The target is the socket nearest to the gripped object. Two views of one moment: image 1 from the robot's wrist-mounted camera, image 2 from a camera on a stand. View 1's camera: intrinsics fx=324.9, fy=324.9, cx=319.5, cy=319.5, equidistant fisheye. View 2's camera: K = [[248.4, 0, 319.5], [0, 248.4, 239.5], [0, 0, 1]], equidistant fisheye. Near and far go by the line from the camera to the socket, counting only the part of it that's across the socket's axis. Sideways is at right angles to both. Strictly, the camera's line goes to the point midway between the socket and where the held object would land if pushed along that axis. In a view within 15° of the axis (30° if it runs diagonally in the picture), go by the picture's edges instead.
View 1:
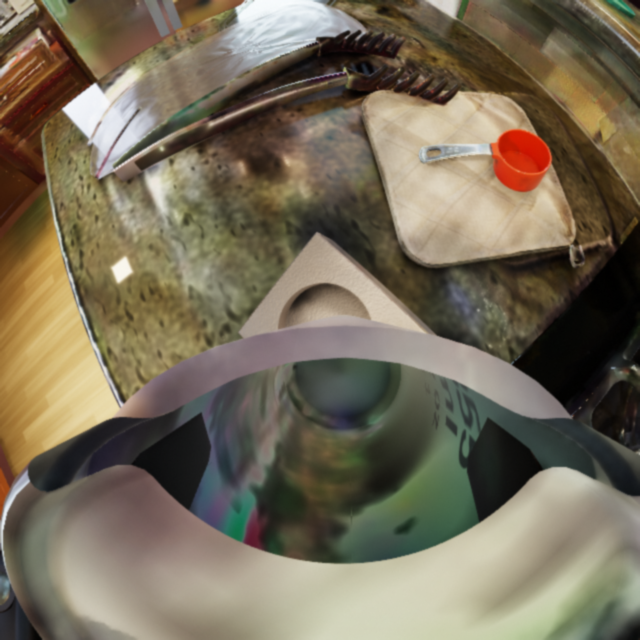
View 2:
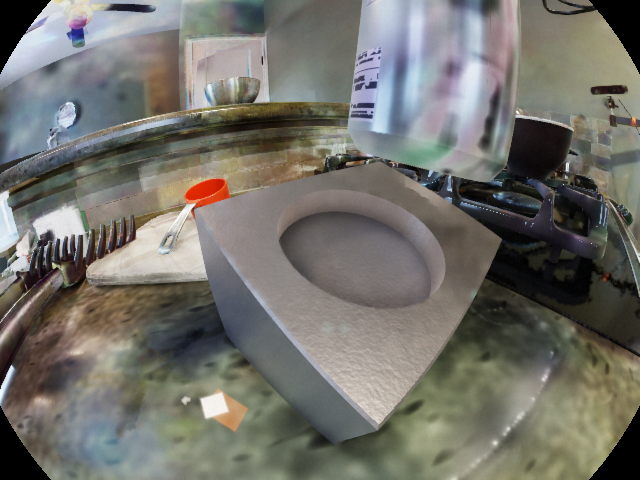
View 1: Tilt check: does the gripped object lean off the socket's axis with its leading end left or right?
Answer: Left
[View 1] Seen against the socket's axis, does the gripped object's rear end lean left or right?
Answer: Right
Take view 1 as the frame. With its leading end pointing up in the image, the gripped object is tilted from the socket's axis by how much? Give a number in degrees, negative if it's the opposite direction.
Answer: -5
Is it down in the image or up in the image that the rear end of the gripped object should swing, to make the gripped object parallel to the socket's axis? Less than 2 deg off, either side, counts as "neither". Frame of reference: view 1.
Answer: Down
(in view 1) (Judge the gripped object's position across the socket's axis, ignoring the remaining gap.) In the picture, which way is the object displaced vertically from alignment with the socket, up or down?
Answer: Down
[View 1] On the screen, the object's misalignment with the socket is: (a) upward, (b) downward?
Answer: (b) downward
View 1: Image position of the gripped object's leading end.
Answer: (342, 371)
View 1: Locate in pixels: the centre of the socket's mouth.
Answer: (323, 333)
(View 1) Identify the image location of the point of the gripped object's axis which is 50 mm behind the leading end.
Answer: (342, 396)
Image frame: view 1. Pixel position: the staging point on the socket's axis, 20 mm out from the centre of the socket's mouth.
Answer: (312, 338)
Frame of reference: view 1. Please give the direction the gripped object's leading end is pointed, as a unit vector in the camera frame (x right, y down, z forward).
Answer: [0.07, -0.02, 1.00]
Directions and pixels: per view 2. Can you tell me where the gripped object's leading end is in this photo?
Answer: (423, 162)
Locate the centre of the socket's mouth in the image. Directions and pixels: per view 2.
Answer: (366, 234)
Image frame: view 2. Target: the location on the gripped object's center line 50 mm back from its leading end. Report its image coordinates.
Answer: (441, 33)
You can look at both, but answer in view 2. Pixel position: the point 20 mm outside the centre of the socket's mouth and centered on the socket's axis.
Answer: (385, 181)
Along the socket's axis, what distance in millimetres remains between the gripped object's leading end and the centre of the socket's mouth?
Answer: 24 mm
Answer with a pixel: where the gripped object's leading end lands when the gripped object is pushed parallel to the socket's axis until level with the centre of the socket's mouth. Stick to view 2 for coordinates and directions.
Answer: (402, 215)
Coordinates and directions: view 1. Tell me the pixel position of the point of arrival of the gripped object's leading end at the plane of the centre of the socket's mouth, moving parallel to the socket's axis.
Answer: (352, 361)
